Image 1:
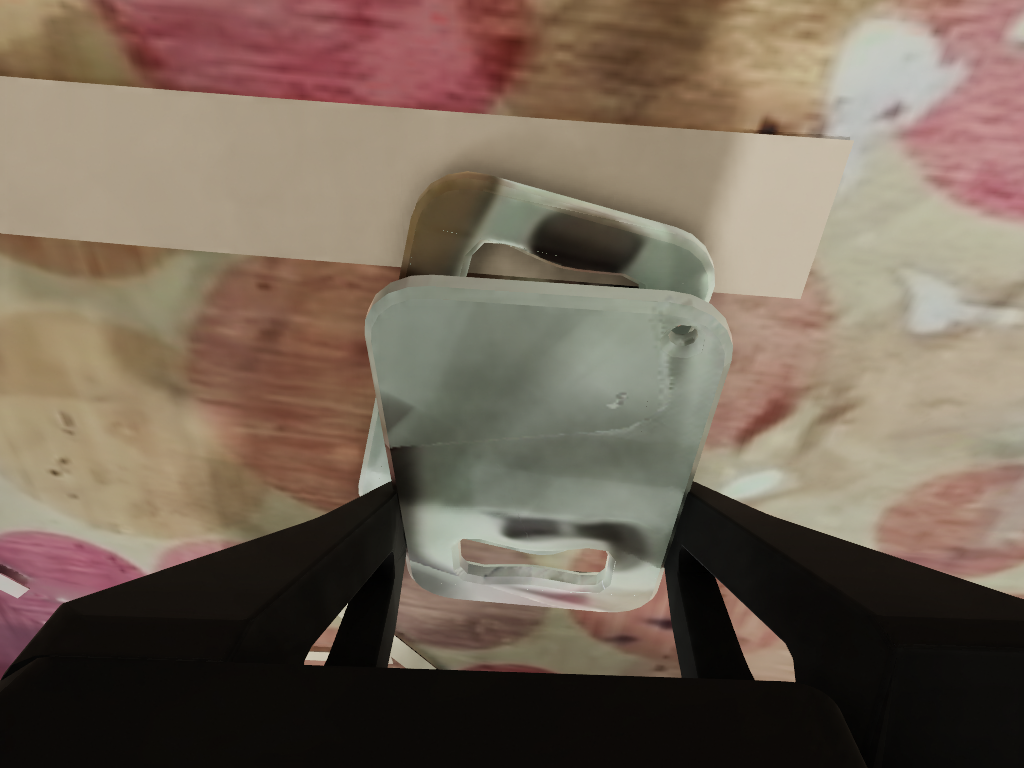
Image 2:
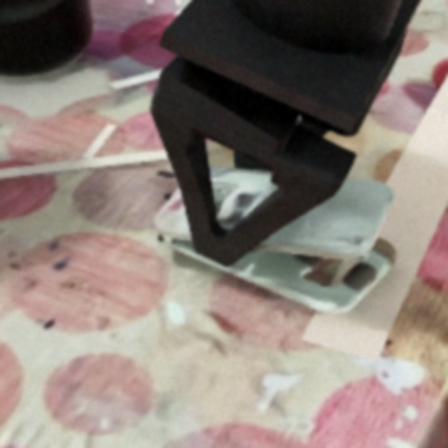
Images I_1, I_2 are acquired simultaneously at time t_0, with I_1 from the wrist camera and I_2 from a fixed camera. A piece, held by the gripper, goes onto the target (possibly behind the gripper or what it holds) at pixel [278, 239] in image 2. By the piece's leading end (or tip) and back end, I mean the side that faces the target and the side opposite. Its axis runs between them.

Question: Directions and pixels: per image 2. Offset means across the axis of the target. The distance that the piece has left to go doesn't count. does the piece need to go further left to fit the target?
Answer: no
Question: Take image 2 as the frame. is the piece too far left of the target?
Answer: yes
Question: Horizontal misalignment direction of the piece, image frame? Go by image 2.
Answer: left
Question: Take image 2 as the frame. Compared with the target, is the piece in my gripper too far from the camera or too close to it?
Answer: It's too close to the camera.
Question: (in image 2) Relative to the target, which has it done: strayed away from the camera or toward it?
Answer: toward
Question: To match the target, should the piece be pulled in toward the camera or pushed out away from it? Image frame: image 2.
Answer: Pushed out
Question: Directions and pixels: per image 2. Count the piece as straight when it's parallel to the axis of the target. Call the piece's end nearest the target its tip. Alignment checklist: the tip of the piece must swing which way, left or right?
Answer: left
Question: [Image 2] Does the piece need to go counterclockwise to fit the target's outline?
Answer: No
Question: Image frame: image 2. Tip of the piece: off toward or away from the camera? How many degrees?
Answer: Toward, 3°
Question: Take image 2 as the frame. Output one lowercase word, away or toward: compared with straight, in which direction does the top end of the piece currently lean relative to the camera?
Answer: away
